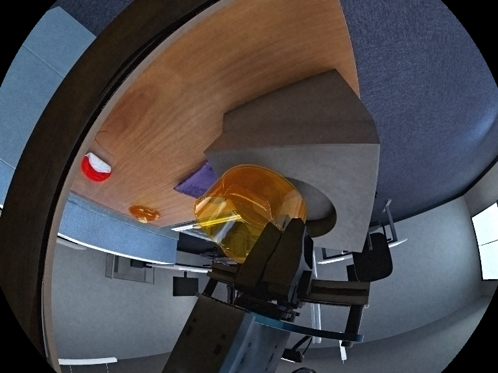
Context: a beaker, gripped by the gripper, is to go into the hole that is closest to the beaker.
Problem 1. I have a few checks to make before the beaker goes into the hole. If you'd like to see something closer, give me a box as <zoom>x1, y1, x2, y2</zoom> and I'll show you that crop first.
<zoom>170, 100, 440, 370</zoom>
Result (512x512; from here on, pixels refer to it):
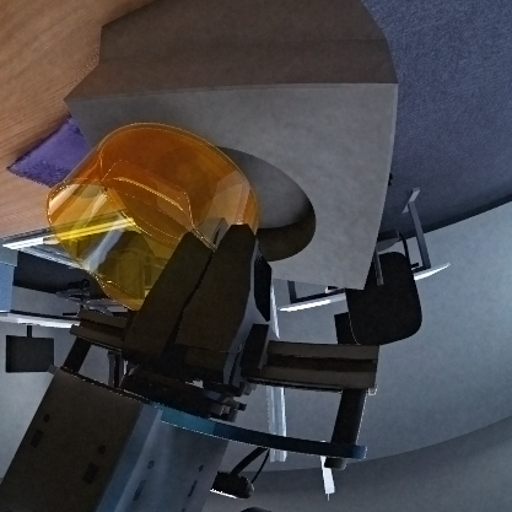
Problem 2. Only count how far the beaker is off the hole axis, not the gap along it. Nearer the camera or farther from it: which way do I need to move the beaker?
Farther from it.
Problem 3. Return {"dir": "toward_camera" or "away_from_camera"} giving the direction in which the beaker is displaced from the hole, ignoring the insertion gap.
{"dir": "toward_camera"}
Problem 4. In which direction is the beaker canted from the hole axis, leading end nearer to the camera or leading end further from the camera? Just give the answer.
further
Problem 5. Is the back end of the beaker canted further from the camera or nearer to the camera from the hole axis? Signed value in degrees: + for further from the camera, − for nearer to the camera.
-4
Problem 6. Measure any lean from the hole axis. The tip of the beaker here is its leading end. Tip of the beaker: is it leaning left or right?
Right.
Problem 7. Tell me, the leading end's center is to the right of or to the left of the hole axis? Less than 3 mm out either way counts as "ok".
left
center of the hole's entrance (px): (226, 213)
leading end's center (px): (173, 195)
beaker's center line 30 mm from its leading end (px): (143, 245)
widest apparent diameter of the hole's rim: 177 px
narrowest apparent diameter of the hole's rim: 105 px
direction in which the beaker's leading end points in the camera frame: [0.45, -0.62, 0.64]
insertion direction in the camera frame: [0.42, -0.69, 0.59]
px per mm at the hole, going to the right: 2.1
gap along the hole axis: 4.7 mm
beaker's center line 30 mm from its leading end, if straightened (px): (145, 249)
